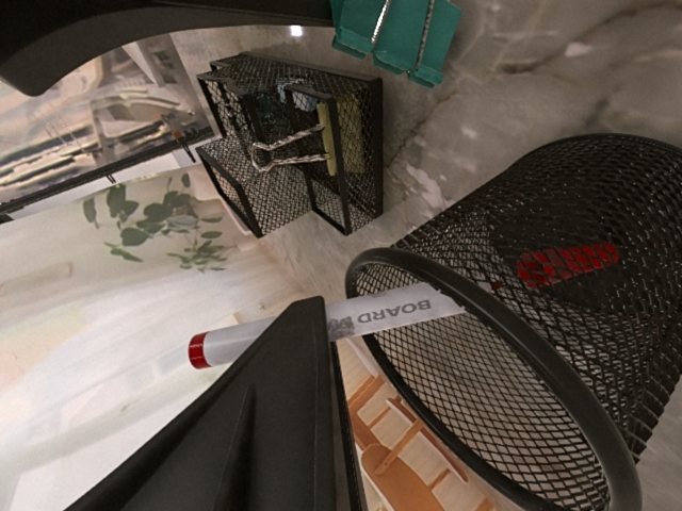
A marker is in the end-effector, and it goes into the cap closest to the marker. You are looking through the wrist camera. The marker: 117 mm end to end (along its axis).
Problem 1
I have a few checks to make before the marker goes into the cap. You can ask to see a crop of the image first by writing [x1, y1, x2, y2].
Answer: [420, 190, 630, 400]
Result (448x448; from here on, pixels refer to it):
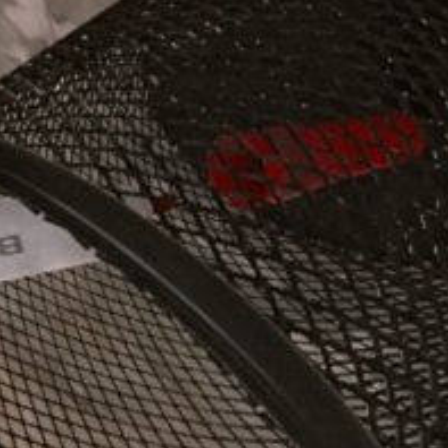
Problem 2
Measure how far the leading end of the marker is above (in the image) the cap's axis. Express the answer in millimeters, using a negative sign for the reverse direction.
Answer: -2.8
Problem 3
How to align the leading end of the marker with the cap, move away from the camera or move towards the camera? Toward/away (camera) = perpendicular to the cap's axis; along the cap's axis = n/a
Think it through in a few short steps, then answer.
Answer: Leading end at (177, 200), cap at (236, 171)
Gap along the axis ≈ 15.8 mm
Pushed straight in, it lands at (260, 182)
Its miss has a component of 19.0 px towards the camera
Scale that way ≈ 4.31 px/mm
Offset = 19.0 / 4.31 = 4.4 mm
So: Away
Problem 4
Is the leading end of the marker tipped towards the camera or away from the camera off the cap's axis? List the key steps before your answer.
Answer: If it were straight, the marker would be seen about 55° from end-on
It's seen about 63° from end-on
Its back end leans 63 - 55 = 8° away from the camera, so its leading end points towards the camera
So: Towards
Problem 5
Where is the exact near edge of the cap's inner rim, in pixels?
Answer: (263, 165)
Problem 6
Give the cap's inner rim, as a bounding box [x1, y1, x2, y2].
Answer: [210, 137, 265, 205]
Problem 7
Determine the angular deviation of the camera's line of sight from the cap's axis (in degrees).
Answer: 51°
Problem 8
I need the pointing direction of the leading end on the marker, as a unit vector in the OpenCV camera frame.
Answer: [0.97, -0.23, -0.03]
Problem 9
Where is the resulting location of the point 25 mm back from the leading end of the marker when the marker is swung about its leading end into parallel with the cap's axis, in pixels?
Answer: (40, 229)
